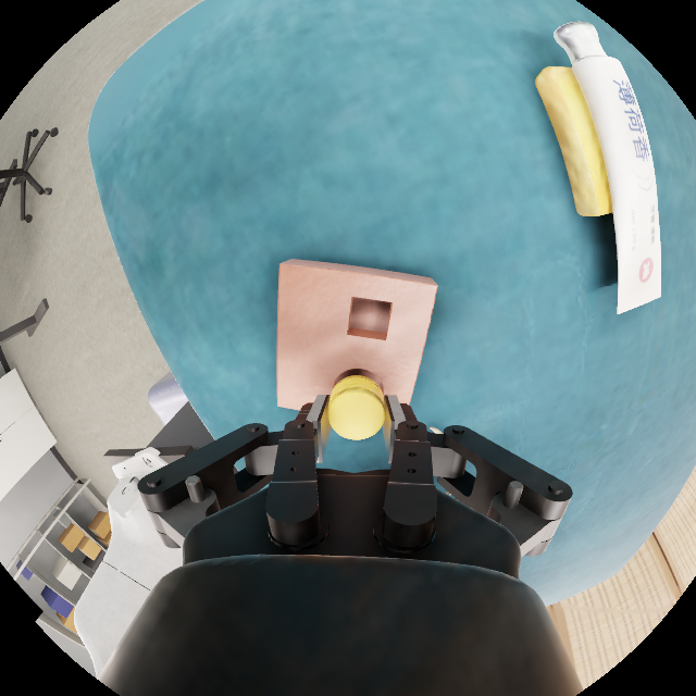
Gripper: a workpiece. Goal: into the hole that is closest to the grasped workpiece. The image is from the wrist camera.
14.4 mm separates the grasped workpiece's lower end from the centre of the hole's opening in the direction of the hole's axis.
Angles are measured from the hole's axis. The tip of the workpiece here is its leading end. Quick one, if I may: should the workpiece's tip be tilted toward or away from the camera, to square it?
Toward
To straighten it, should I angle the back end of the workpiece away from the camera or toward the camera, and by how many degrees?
Away from the camera, 12 degrees
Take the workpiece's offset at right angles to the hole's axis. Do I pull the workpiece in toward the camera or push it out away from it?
Push it out away from the camera, 2.6 mm.
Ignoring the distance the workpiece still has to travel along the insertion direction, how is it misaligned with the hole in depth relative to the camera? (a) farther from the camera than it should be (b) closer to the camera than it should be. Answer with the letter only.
b
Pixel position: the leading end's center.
(356, 400)
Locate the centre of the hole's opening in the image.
(358, 390)
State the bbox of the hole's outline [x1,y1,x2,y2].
[332, 368, 383, 411]
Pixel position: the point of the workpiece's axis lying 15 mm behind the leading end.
(356, 411)
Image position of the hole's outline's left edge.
(333, 387)
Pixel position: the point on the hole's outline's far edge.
(355, 411)
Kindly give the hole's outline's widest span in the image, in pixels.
51
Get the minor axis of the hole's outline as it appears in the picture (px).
43
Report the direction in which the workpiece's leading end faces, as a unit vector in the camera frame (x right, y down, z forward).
[0.04, -0.21, 0.98]
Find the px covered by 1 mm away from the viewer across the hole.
1.3
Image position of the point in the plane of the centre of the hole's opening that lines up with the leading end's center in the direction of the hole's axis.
(358, 387)
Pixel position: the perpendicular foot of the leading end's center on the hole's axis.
(356, 404)
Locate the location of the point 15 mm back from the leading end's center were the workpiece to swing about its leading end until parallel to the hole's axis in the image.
(354, 416)
